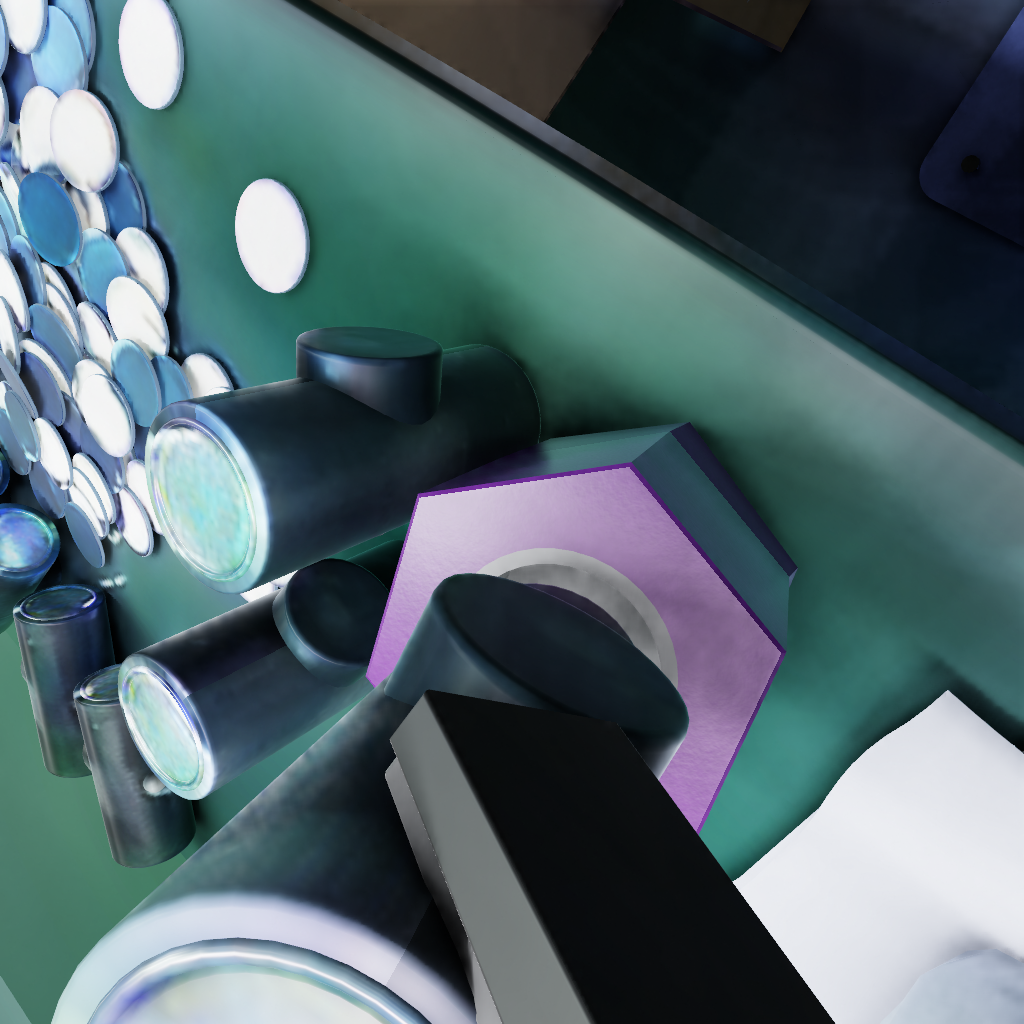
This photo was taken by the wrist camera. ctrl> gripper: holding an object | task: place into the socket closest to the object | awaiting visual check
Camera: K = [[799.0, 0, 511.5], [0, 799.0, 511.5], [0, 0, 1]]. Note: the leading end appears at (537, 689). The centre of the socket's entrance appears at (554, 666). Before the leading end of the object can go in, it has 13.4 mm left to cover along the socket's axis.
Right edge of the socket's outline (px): (661, 681)
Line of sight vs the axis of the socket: 28 degrees
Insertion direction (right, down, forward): [0.33, -0.21, 0.92]
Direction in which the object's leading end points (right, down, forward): [0.22, -0.14, 0.97]
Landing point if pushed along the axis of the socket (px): (554, 665)
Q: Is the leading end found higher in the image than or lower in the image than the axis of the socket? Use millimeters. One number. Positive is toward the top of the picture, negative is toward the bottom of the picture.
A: 0
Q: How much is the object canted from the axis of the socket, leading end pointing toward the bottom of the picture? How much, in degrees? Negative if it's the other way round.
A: +5
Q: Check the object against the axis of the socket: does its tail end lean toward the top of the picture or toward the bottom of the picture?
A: Up
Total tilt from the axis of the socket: 8 degrees
